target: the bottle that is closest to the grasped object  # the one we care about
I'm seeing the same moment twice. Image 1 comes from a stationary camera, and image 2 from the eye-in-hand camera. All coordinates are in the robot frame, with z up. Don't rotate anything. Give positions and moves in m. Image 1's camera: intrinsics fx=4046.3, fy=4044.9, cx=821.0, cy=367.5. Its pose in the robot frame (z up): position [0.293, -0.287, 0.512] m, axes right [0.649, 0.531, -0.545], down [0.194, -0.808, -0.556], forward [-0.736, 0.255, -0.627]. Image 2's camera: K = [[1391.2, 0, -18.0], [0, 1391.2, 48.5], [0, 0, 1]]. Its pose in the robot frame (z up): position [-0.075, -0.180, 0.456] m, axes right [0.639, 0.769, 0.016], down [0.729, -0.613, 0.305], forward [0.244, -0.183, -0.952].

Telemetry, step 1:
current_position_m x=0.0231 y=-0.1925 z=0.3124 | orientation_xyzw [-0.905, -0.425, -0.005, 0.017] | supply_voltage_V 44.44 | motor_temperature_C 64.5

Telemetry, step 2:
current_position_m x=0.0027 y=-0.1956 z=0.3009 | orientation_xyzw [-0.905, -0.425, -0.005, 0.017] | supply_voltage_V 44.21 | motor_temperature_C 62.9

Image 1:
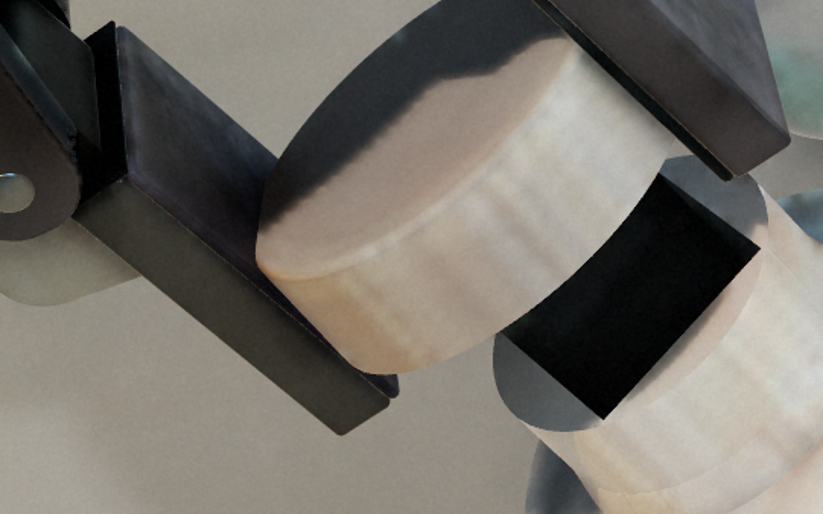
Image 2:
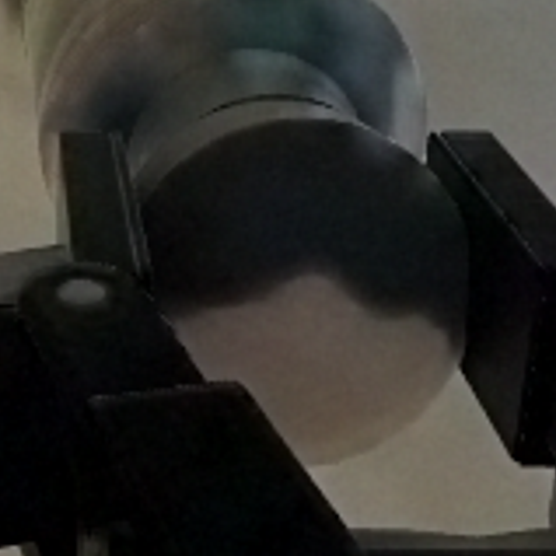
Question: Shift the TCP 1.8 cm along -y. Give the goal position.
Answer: x=0.0027 y=-0.2136 z=0.3009
